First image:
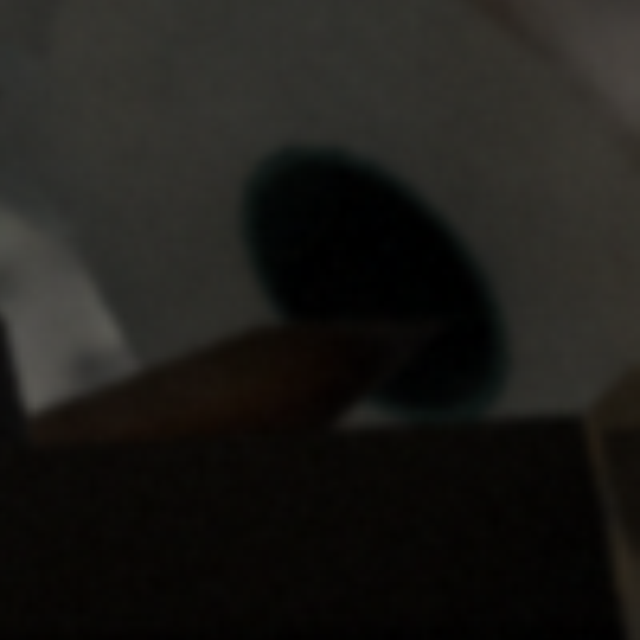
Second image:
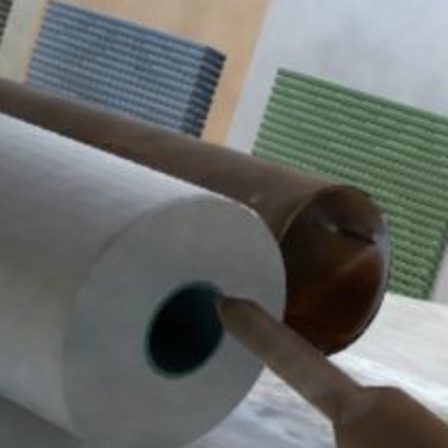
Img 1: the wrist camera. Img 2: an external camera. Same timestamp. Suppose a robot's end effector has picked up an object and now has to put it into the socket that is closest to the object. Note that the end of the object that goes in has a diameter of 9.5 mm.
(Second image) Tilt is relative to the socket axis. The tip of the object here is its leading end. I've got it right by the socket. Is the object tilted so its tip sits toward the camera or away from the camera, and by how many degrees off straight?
Tip away from the camera, 9°

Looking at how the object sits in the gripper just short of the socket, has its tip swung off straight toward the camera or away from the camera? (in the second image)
Its tip has swung 9° away from the camera.

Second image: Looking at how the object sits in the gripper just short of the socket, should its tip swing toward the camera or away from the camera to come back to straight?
Its tip should swing 9° toward the camera.

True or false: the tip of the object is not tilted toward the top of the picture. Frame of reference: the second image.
False

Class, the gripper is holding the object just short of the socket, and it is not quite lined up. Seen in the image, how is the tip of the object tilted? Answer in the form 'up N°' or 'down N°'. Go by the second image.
up 11°

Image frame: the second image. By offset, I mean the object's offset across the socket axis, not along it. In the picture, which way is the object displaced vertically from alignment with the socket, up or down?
Up

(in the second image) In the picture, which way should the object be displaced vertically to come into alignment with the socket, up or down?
Down
